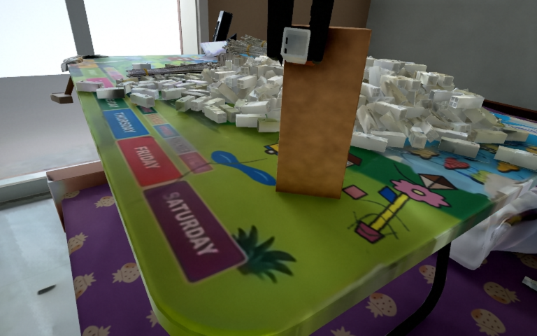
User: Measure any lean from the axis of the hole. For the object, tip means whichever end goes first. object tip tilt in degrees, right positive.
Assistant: -2
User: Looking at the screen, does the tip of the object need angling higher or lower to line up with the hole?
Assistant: Higher
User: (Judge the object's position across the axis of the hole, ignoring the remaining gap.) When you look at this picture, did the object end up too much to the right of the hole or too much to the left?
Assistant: left
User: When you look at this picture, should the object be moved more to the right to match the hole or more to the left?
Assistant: right
